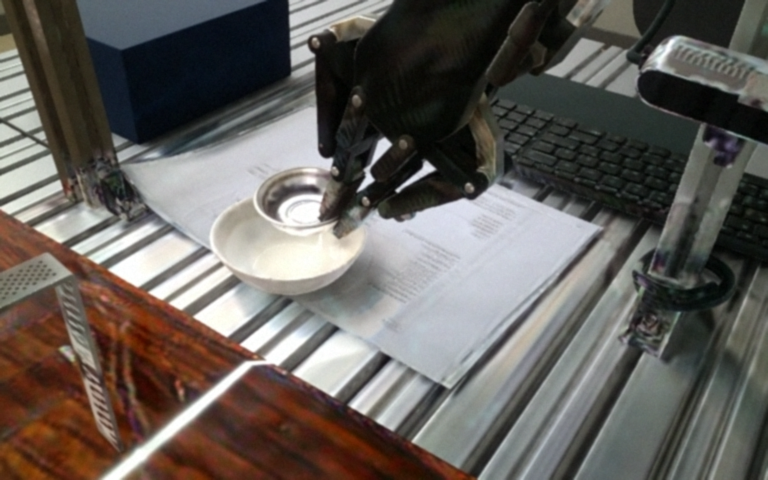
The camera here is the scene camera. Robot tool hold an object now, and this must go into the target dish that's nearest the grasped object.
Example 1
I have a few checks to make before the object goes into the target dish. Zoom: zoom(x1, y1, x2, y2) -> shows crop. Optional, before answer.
zoom(140, 50, 480, 390)
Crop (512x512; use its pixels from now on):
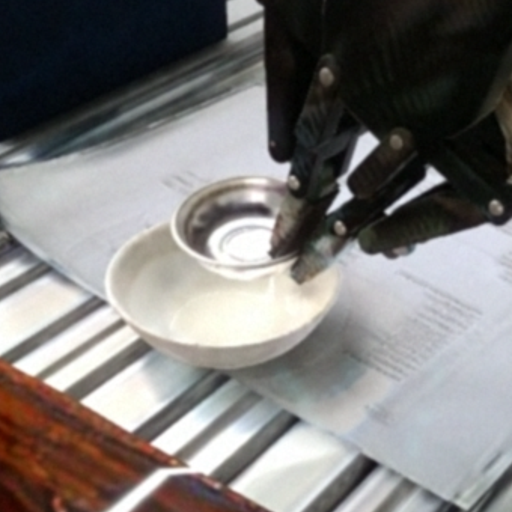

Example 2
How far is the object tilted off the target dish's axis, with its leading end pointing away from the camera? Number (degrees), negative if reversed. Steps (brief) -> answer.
Leading end at (251, 246)
10 mm back along its center line: (250, 228)
If it were straight, that would be at (251, 227)
The difference has a component of 0.9 px nearer to the camera
At about 1.32 px/mm, that's 0.9 / 1.32 = 0.7 mm
Its rear end leans asin(0.7 / 10) = 4° that way, so its leading end points further from the camera
Answer: 4
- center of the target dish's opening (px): (224, 274)
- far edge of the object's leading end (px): (249, 214)
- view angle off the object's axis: 52°
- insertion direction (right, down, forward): [-0.05, 0.80, 0.59]
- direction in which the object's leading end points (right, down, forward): [0.00, 0.76, 0.65]
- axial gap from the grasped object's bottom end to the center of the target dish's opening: 14.3 mm
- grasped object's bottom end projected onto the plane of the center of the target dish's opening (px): (252, 274)
